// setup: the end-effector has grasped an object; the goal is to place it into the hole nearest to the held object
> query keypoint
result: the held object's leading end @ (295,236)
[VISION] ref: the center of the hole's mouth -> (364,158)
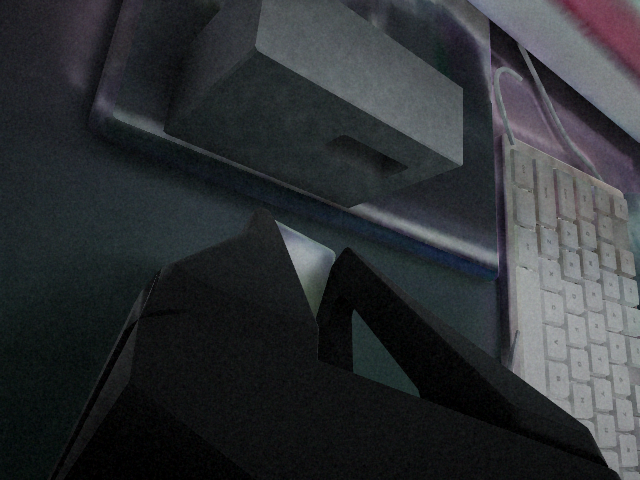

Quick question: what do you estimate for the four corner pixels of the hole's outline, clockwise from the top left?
(316,148), (344,133), (410,167), (381,179)
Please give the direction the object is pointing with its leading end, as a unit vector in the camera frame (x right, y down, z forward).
[0.29, -0.89, 0.35]
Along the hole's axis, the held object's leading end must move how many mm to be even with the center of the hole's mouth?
31.5 mm
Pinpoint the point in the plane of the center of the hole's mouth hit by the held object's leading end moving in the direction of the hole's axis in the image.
(306,136)
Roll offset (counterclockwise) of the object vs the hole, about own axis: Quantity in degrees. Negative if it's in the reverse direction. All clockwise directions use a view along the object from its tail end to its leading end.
6
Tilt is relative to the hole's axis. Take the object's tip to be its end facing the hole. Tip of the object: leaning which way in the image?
Right
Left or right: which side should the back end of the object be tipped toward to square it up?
Right
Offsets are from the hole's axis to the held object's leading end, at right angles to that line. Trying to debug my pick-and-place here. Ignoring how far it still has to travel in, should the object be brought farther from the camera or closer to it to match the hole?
Farther
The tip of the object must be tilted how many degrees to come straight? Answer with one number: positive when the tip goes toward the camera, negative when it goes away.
+2°
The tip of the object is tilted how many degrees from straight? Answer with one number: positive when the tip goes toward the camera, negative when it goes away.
-2°
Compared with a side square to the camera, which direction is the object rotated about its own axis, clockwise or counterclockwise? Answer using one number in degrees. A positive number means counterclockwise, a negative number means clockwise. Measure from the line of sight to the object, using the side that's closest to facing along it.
-24
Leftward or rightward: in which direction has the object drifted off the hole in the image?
Leftward
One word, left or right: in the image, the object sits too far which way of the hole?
left
